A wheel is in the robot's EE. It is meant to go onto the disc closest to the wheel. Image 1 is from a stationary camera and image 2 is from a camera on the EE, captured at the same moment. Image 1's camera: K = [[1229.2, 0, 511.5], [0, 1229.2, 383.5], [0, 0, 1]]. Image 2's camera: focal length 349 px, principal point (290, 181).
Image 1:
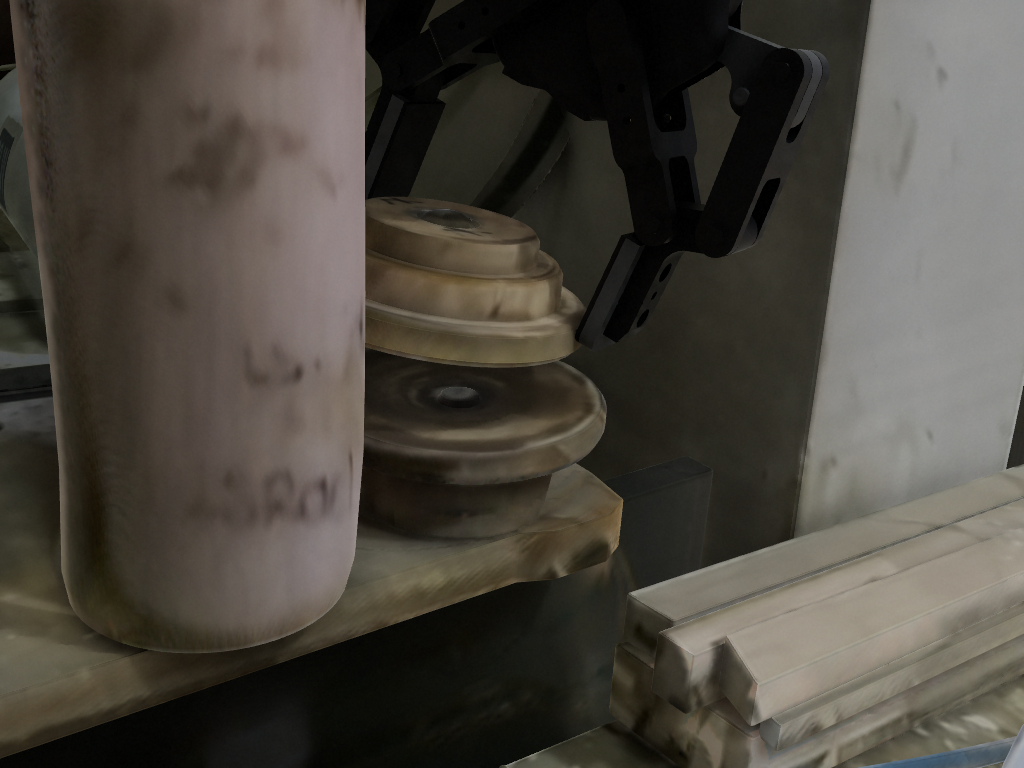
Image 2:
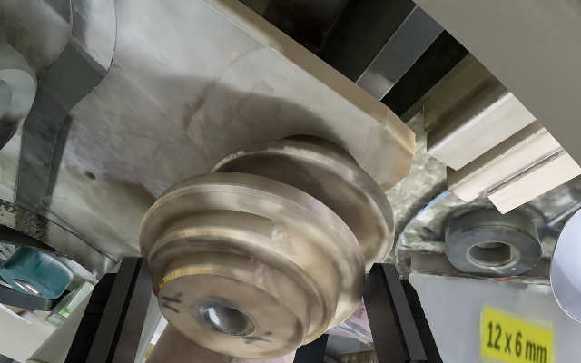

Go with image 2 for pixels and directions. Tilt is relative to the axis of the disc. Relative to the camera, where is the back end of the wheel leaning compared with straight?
Toward the camera
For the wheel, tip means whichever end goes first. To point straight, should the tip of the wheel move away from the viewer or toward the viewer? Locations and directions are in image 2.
toward
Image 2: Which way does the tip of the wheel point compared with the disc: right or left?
Left
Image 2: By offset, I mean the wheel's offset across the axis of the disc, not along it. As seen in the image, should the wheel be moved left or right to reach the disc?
Right
